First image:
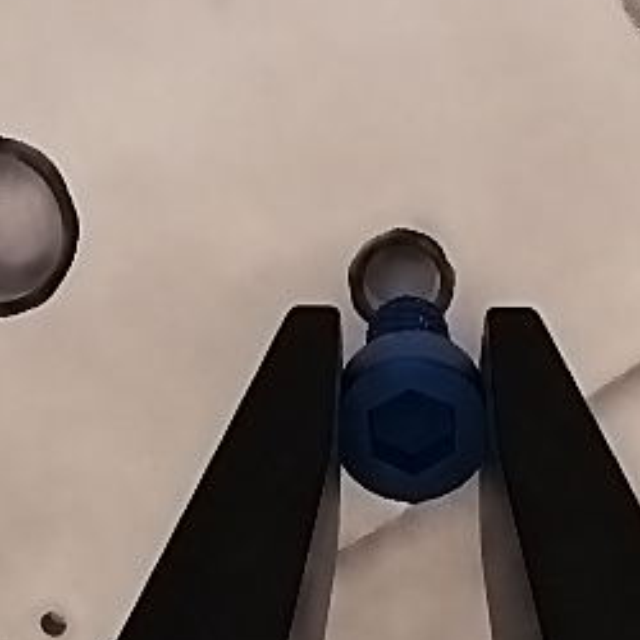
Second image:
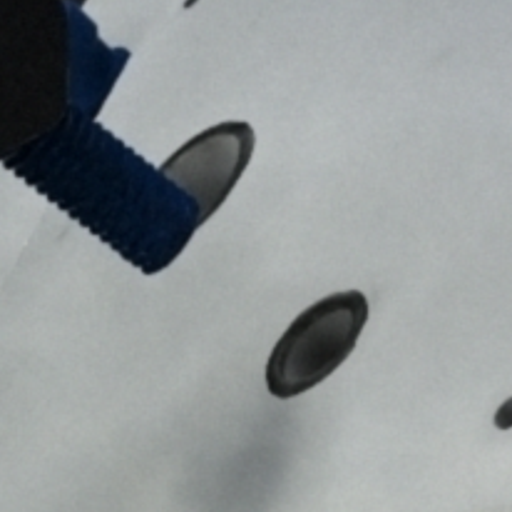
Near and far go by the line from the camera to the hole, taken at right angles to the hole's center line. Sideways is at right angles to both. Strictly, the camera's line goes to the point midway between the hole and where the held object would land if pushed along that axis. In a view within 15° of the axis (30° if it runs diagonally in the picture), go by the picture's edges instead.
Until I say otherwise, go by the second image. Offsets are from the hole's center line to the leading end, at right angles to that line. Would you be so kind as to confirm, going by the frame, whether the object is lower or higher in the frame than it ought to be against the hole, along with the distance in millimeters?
Lower, 2.1 mm

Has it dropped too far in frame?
Yes

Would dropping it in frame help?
No

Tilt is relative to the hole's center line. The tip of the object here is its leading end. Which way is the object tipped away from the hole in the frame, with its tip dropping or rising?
rising

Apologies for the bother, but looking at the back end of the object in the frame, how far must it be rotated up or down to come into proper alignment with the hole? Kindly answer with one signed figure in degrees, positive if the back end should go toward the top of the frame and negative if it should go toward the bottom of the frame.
+5°
